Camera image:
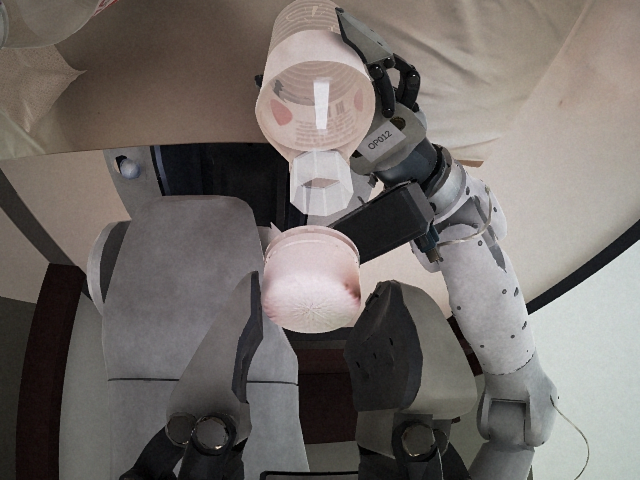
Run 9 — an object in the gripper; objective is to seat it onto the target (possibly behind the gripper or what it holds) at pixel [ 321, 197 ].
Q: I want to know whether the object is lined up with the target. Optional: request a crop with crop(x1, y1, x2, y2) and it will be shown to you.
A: crop(190, 60, 480, 350)
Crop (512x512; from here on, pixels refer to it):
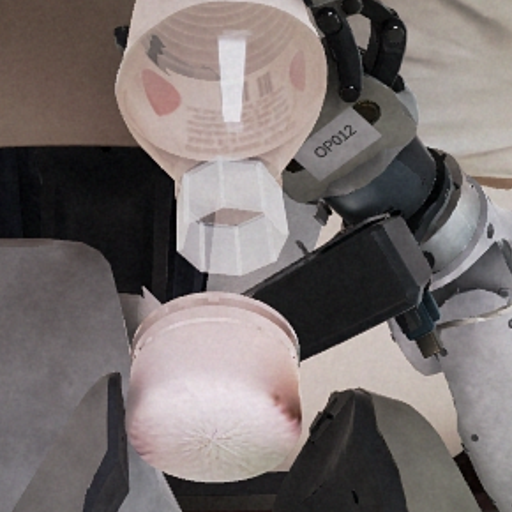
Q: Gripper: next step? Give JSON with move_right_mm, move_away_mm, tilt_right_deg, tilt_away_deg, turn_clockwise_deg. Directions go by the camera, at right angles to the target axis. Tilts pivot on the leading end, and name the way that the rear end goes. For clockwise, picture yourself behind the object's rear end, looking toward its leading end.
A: {"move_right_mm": 5.2, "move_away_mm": 4.9, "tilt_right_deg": 2, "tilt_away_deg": 17, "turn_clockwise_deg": 0}
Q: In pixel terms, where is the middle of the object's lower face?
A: [215, 358]
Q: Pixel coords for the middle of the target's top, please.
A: [232, 242]
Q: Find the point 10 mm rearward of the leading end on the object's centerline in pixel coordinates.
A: [214, 396]
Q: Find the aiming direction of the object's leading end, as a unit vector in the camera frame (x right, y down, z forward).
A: [0.00, -0.66, 0.76]
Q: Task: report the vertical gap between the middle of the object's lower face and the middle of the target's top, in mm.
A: 34
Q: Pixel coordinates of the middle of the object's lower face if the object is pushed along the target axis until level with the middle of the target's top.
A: [209, 229]
